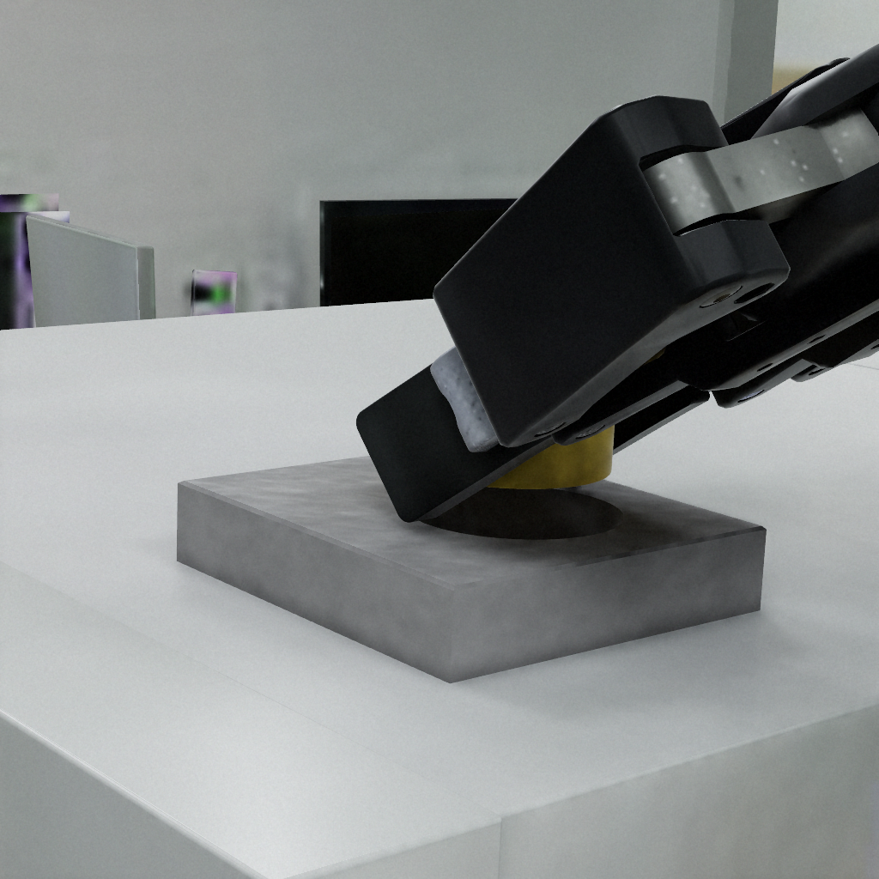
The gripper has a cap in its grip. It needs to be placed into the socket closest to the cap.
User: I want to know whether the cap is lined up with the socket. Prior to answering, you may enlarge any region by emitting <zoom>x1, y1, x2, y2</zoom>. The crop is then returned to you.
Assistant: <zoom>270, 200, 710, 640</zoom>
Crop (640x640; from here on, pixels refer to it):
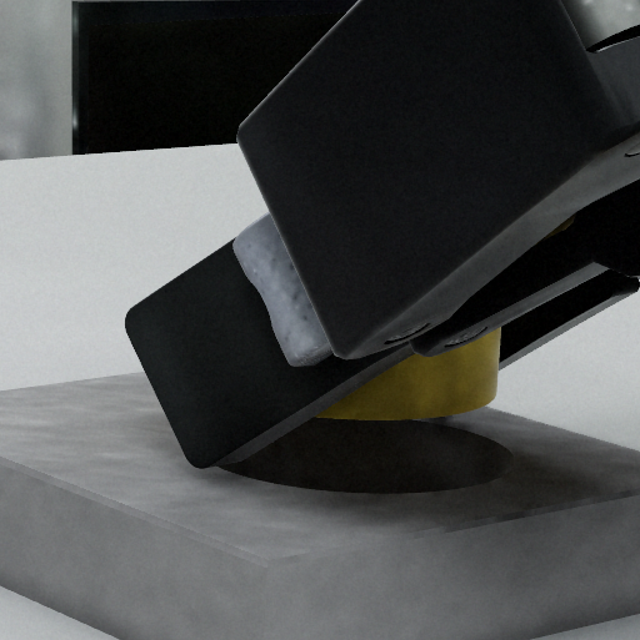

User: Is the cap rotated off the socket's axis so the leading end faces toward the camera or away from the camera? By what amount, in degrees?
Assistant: 1 deg toward

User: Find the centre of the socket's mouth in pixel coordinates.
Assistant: (354, 451)

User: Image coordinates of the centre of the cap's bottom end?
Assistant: (342, 385)

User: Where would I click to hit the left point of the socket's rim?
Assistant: (195, 443)

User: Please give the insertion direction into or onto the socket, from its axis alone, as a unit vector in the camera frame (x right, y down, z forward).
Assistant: [-0.04, 0.98, 0.21]

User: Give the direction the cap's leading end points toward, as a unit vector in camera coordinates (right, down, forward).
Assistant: [-0.05, 0.98, 0.20]

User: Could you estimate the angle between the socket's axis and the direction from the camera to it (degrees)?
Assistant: 76

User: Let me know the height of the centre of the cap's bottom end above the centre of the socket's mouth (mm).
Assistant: 8.2

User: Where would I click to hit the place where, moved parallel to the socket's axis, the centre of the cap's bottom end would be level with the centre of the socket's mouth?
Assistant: (339, 449)

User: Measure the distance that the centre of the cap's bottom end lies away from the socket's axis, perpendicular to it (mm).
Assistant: 2.0
